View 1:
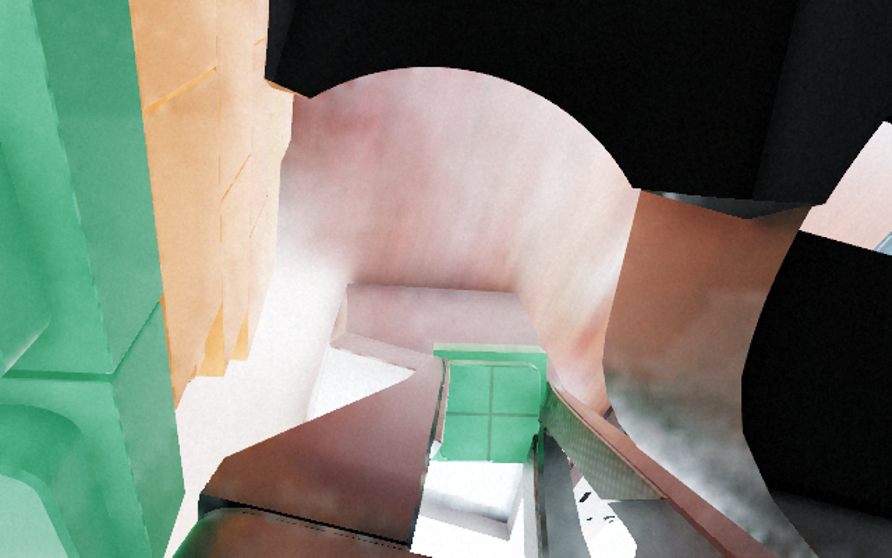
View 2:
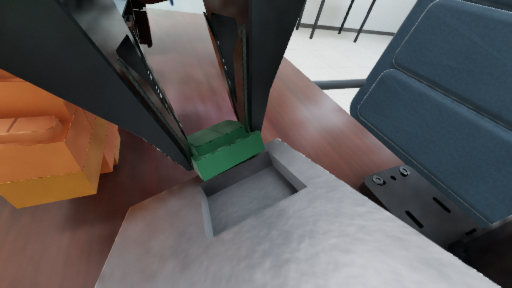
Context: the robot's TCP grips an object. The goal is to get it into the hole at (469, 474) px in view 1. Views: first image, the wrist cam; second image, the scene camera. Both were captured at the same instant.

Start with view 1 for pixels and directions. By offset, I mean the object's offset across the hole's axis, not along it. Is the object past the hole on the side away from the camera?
No

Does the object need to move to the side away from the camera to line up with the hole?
Yes

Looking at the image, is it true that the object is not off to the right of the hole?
No

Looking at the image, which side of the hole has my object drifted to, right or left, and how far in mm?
Right, 5.6 mm

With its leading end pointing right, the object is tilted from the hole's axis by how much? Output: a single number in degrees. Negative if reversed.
-4

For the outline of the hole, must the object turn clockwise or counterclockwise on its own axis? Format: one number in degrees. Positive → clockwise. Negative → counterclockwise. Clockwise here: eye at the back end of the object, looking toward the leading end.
13

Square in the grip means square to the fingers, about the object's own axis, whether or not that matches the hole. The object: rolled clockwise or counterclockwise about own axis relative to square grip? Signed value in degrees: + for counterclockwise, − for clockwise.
12

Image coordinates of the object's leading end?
(484, 396)

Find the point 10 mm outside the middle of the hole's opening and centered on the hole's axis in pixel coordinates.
(469, 493)

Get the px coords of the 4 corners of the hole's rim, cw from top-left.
(428, 404), (540, 436), (509, 541), (399, 510)

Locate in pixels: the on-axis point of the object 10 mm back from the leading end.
(488, 408)

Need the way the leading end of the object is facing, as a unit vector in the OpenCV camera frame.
[-0.01, -0.06, 1.00]

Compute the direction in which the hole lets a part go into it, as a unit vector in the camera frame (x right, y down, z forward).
[0.06, -0.08, 0.99]

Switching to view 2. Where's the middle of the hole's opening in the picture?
(244, 185)

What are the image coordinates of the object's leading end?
(224, 156)

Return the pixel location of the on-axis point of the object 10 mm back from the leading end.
(217, 138)

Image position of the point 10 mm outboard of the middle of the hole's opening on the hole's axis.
(235, 164)

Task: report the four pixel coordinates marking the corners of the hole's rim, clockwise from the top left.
(199, 183), (267, 151), (307, 186), (206, 240)

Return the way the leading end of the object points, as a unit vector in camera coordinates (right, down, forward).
[0.28, 0.89, 0.35]

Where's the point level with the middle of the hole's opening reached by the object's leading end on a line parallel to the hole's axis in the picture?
(226, 162)

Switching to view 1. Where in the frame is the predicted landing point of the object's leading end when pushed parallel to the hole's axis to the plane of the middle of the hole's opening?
(484, 391)

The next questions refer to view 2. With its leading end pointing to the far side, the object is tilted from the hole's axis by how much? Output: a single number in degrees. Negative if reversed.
-2

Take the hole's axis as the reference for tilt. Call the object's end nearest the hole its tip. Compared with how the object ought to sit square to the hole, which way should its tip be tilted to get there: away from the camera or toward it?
Away from the camera
